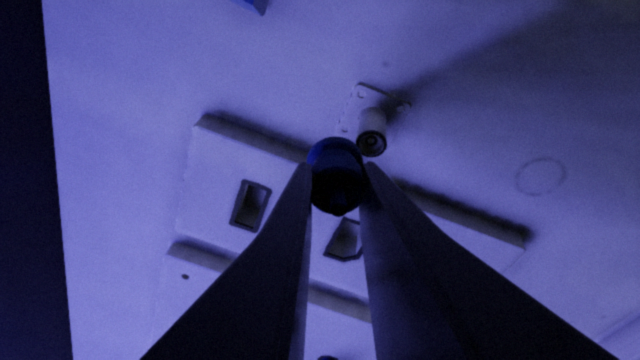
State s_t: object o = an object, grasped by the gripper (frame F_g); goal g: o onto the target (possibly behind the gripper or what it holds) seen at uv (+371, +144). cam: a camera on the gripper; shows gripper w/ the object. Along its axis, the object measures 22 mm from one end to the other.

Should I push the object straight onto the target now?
Not yet. Swing the object's back end 9° left and 3° away from the camera, pivoting on its leading end. Shift the object 9.1 mm right and 2.3 mm towards the camera. Then push it straight on.

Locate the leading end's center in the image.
[334, 160]

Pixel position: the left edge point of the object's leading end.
[306, 159]

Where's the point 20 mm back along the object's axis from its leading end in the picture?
[339, 206]

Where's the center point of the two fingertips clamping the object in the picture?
[333, 172]

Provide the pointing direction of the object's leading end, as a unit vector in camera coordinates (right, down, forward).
[-0.03, -0.54, 0.84]

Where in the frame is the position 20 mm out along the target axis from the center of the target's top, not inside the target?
[369, 189]

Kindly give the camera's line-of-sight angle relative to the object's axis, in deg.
30°

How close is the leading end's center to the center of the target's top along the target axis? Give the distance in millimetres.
6.1 mm

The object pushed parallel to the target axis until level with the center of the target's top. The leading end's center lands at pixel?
[336, 148]
